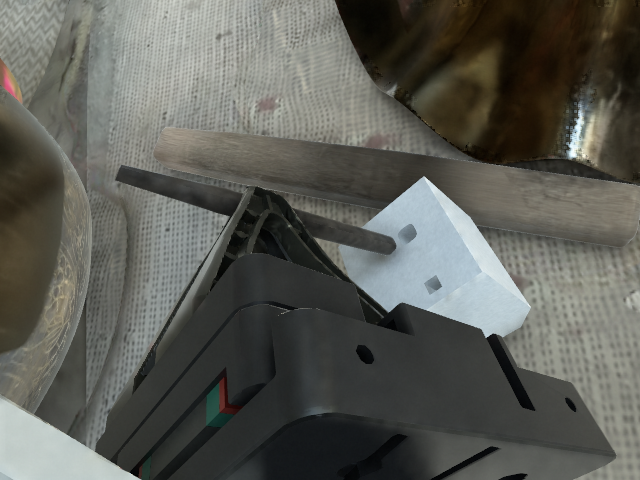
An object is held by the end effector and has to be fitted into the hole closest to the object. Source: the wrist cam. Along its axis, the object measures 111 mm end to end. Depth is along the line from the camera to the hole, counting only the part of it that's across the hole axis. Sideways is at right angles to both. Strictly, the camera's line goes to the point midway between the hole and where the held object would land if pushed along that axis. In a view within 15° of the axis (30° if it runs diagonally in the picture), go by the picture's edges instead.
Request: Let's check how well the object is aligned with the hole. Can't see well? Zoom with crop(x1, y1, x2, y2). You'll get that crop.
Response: crop(330, 200, 450, 320)
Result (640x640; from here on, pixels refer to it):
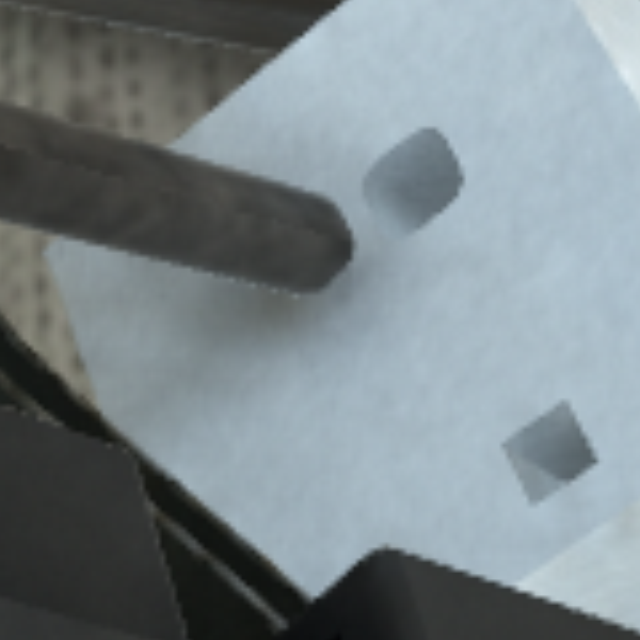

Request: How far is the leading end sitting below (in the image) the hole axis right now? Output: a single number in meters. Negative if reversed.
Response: +0.0083

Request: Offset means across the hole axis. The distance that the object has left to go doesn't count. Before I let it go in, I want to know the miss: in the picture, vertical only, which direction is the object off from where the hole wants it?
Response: Down

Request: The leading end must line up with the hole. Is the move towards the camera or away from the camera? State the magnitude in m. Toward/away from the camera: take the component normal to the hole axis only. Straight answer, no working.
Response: Towards, 0.0007 m

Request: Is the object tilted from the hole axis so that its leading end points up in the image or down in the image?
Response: Up

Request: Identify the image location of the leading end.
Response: (322,248)

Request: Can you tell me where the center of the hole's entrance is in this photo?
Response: (411,183)

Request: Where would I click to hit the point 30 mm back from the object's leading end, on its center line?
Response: (45,174)

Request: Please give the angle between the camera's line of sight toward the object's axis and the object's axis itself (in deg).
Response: 43°

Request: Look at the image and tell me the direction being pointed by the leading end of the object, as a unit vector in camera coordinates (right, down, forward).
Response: [0.76, 0.19, 0.62]

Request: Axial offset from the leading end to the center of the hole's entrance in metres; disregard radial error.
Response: 0.0033 m

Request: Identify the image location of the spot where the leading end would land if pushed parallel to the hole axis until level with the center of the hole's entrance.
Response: (346,264)
